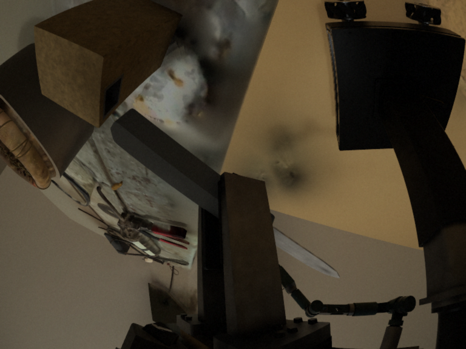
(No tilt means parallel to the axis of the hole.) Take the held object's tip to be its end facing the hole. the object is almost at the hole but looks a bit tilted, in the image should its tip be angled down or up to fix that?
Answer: its tip should be angled down.
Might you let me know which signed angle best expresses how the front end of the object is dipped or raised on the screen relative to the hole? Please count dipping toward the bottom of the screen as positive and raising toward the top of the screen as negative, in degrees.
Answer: -8°
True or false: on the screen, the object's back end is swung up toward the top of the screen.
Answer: False
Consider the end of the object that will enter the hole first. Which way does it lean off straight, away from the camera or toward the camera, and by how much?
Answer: Away from the camera, 6°
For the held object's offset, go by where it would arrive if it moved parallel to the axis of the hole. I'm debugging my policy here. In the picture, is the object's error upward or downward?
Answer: Downward
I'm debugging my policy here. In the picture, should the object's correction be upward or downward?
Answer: Upward
